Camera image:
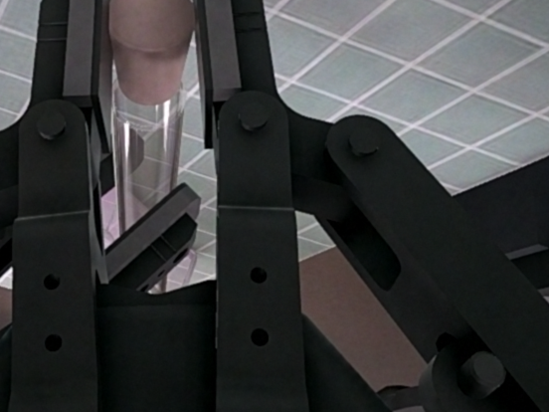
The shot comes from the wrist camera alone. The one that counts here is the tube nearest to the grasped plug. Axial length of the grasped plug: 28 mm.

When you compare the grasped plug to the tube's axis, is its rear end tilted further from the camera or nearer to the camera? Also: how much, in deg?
further, 1°
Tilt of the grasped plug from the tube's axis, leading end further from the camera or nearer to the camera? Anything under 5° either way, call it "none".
none
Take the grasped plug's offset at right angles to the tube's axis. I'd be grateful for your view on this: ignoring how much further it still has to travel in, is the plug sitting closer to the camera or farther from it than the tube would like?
farther
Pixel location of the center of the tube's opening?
(147, 94)
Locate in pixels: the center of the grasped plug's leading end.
(149, 79)
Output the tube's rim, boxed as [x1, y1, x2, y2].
[113, 65, 181, 125]
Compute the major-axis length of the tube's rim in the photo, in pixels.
68 px
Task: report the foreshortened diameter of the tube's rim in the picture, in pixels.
59 px
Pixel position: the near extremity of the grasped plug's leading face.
(148, 107)
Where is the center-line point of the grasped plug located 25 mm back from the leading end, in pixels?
(150, 20)
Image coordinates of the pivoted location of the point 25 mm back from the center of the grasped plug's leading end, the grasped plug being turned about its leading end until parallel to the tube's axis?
(150, 21)
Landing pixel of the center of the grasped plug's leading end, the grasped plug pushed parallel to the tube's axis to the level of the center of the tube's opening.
(149, 85)
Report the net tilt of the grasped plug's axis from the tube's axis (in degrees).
1°
